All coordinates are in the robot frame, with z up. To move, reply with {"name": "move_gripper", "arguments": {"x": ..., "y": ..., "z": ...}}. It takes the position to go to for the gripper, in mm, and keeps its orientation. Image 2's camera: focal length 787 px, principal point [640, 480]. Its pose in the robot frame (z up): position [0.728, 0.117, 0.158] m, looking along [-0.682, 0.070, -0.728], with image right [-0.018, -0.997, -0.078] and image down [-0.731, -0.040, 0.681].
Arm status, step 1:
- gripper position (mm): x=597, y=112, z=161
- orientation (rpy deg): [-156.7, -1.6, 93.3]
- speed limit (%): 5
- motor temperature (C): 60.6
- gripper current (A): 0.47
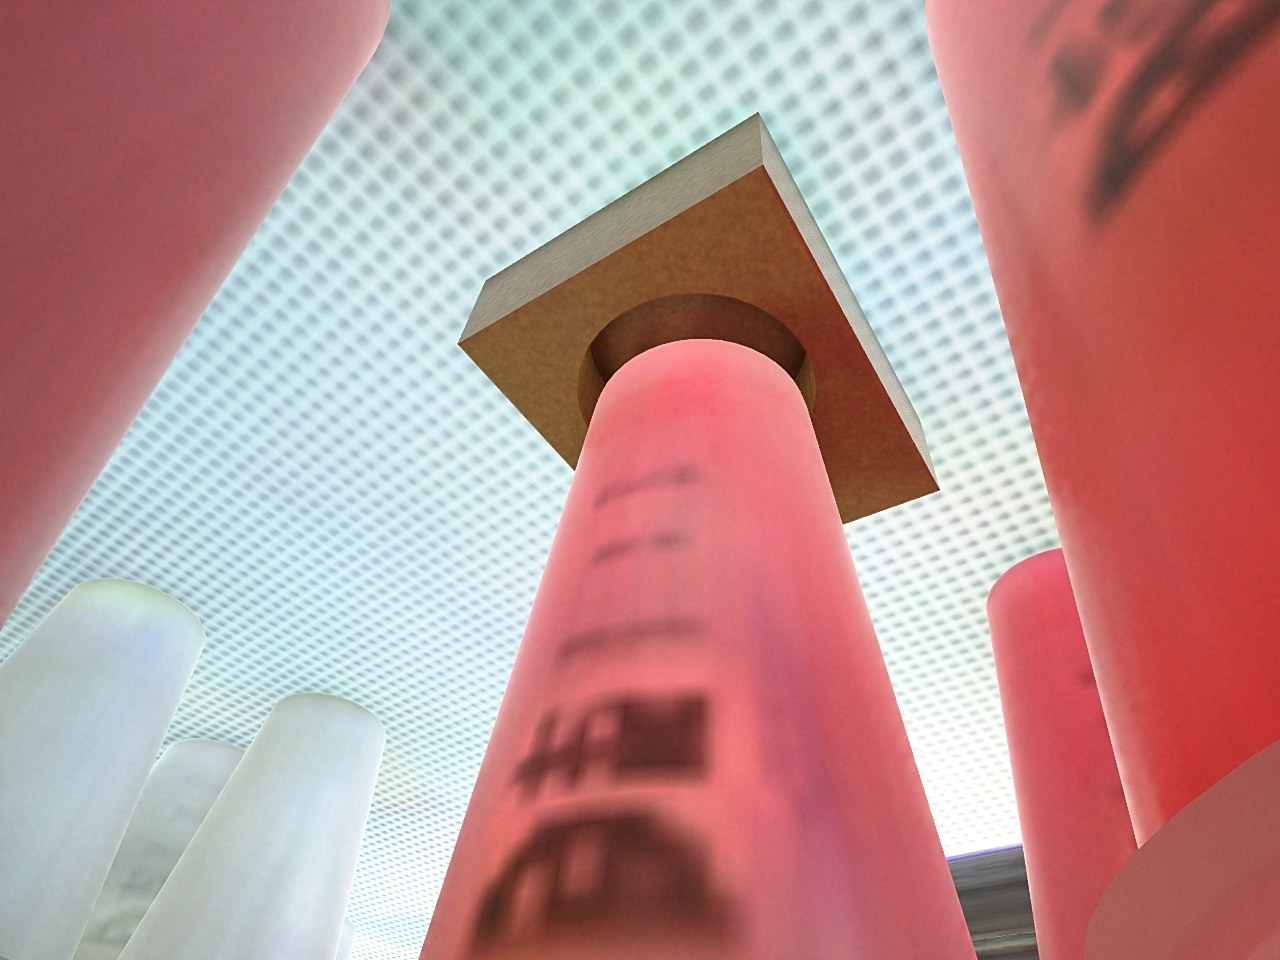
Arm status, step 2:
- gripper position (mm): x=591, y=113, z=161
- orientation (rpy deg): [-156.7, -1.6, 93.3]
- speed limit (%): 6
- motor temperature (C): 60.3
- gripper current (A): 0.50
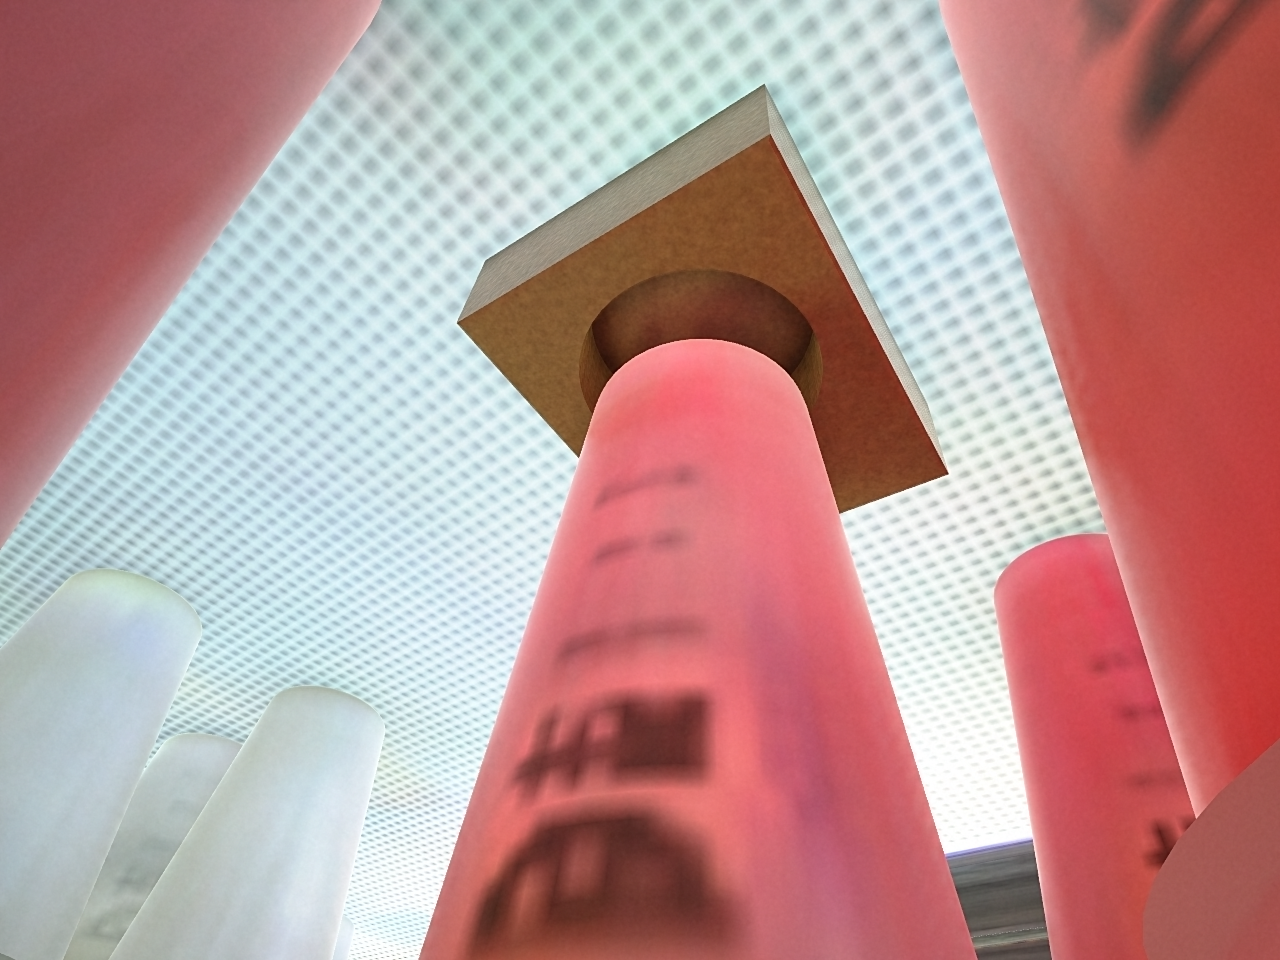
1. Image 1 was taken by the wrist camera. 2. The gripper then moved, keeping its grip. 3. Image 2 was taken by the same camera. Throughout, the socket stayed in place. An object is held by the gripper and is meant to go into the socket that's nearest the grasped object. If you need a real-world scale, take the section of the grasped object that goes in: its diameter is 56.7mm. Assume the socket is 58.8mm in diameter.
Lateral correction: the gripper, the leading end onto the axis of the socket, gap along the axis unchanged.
{"name": "move_gripper", "arguments": {"x": 603, "y": 114, "z": 161}}
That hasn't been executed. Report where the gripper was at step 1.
x=597, y=112, z=161
